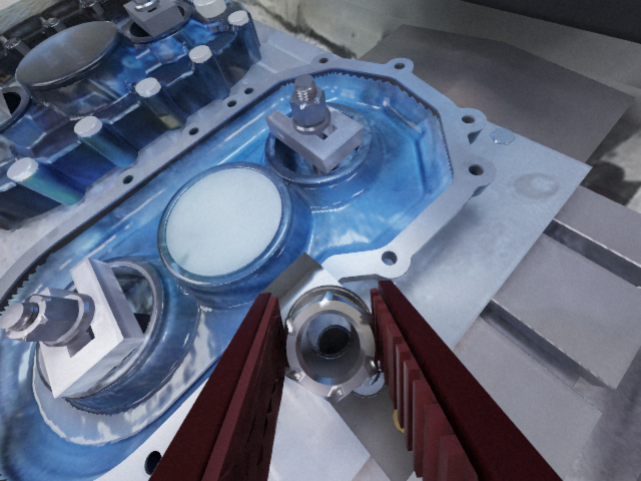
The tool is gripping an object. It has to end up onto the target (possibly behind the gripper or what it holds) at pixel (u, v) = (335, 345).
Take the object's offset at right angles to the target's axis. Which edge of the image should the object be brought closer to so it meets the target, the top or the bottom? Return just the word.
bottom

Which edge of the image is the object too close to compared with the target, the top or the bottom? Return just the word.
top

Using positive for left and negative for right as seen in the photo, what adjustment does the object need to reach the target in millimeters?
-1.4 mm

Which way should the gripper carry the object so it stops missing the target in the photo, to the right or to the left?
It should carry it to the right.

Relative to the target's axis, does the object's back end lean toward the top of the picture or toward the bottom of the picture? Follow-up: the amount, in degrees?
down, 10°

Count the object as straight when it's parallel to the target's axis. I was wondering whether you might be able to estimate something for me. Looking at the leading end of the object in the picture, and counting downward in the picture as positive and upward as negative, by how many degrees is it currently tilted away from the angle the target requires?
-10°

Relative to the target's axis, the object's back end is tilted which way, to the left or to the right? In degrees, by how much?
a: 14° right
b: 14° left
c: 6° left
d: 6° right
d

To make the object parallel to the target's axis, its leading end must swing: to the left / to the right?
right

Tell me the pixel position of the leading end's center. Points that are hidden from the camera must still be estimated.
[329, 330]

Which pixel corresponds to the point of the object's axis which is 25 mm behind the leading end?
[330, 346]

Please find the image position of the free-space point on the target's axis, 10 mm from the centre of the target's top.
[332, 346]

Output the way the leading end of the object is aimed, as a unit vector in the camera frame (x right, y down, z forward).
[0.03, 0.23, 0.97]

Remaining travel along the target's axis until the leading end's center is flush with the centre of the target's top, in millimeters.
Can't tell exactly from nearly end-on: roughly 2 to 13 mm. A look from the side would help.

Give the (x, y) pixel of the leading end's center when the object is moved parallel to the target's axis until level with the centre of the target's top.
[331, 330]

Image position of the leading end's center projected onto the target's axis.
[333, 345]

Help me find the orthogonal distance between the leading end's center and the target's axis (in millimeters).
5.2 mm
